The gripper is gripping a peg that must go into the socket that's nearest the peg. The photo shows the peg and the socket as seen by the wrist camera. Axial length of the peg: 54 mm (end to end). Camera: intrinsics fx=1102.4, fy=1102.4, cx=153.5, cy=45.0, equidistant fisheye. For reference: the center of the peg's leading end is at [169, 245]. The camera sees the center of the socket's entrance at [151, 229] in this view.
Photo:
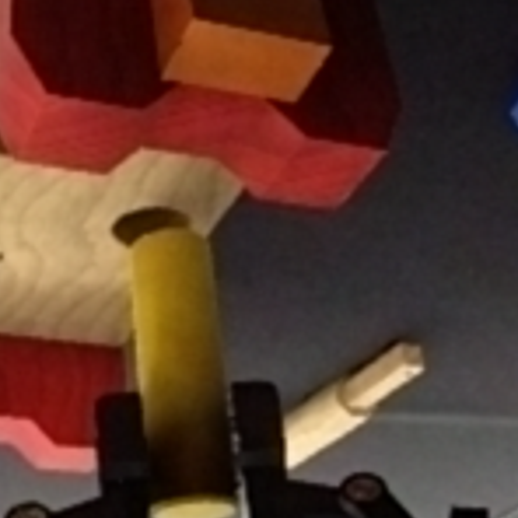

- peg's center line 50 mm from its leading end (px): [192, 492]
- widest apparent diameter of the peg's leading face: 80 px
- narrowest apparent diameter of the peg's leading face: 39 px
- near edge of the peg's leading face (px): [168, 225]
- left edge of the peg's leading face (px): [129, 249]
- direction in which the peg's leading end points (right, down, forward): [-0.07, -0.76, 0.64]
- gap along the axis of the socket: 6.0 mm
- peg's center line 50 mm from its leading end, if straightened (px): [190, 491]
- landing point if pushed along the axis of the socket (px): [167, 219]
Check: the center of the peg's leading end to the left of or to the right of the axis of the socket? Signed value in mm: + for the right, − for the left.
3.2
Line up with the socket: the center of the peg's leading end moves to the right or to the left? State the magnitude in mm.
left, 3.2 mm
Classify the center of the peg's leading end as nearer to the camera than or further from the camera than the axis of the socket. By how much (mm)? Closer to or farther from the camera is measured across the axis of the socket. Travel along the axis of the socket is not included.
nearer, 3.2 mm
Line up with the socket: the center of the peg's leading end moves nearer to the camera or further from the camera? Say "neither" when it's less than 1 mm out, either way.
further
